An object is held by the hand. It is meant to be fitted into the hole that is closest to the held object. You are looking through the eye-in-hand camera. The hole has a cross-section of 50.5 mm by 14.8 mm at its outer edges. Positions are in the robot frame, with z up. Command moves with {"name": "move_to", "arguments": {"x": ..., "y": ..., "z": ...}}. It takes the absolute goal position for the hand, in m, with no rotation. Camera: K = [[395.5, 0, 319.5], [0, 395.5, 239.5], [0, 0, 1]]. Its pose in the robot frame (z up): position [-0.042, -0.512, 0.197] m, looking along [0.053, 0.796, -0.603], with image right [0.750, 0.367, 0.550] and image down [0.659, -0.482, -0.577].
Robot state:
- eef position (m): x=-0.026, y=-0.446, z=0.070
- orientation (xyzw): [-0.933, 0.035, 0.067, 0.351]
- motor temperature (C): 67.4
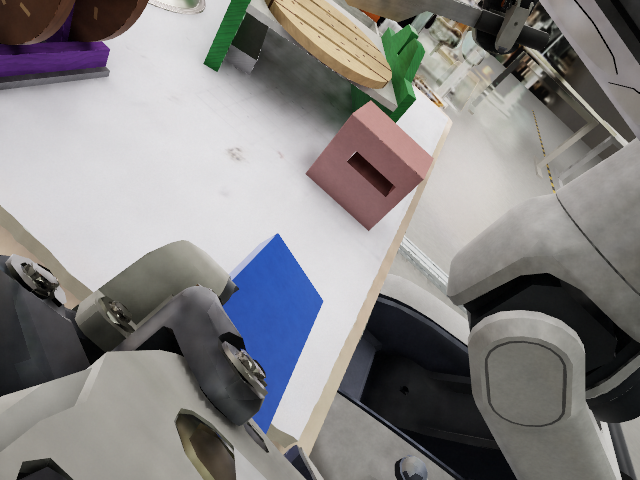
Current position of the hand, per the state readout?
x=-0.026, y=-0.446, z=0.070
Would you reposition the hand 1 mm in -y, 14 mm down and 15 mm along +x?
{"name": "move_to", "arguments": {"x": -0.011, "y": -0.447, "z": 0.056}}
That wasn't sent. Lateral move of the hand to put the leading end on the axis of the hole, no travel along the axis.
{"name": "move_to", "arguments": {"x": -0.026, "y": -0.446, "z": 0.070}}
